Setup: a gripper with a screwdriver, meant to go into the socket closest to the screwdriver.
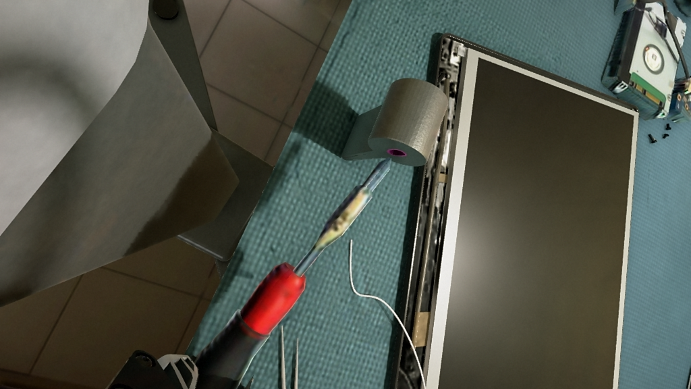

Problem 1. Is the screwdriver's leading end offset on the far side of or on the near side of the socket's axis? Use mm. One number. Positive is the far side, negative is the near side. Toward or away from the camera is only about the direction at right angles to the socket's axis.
3.4
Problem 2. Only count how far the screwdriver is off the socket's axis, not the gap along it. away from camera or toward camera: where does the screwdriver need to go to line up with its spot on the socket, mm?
toward camera, 3.4 mm
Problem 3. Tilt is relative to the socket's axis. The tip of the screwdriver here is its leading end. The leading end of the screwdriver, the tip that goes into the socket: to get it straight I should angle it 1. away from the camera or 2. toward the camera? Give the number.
1
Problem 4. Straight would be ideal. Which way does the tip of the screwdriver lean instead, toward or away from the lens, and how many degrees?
Toward the lens, 3°
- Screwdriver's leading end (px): [390, 157]
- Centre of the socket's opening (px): [396, 152]
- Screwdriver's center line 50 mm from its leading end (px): [330, 238]
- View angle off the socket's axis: 71 degrees
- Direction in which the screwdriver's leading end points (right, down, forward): [0.59, -0.80, 0.07]
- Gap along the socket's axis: 2.4 mm
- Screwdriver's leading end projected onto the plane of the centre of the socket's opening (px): [391, 153]
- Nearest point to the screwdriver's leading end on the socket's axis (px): [394, 157]
